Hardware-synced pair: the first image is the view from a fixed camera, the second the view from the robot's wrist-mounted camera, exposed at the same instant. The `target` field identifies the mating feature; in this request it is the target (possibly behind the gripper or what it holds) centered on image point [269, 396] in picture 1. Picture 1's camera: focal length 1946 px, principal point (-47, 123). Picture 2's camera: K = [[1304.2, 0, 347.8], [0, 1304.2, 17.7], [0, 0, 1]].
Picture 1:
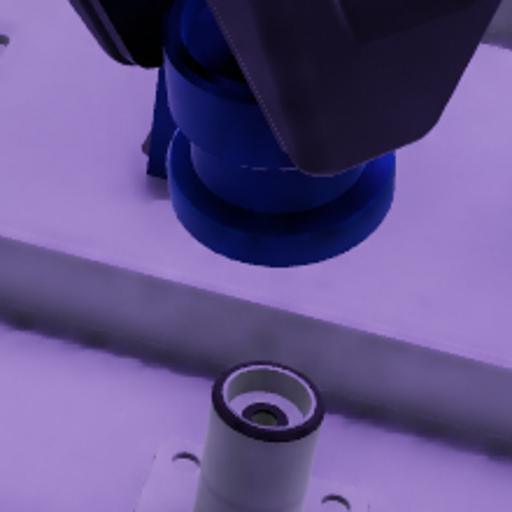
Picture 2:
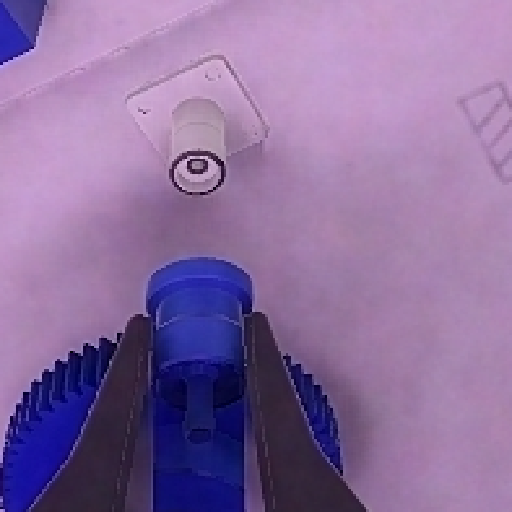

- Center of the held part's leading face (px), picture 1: (281, 187)
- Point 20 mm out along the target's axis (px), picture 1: (309, 181)
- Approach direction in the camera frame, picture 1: [-0.04, 0.82, 0.58]
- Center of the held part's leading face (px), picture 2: (199, 287)
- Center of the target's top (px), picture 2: (197, 174)
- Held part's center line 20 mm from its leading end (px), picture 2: (199, 420)
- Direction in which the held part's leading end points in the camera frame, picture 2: [-0.08, -0.70, 0.71]
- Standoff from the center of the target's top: 21 mm
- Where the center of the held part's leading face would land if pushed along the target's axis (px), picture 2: (199, 194)
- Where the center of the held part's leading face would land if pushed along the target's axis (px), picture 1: (239, 420)

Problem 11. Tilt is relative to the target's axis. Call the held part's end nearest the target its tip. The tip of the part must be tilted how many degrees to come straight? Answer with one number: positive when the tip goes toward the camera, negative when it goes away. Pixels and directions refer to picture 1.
+13°

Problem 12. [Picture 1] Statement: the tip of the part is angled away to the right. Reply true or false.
true

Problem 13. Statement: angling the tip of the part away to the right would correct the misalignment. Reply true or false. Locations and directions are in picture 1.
false

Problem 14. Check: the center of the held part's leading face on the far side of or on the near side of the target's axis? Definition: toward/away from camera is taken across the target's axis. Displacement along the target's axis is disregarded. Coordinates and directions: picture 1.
Near side

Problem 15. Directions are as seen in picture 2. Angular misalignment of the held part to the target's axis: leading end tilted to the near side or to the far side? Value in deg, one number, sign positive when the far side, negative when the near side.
-15
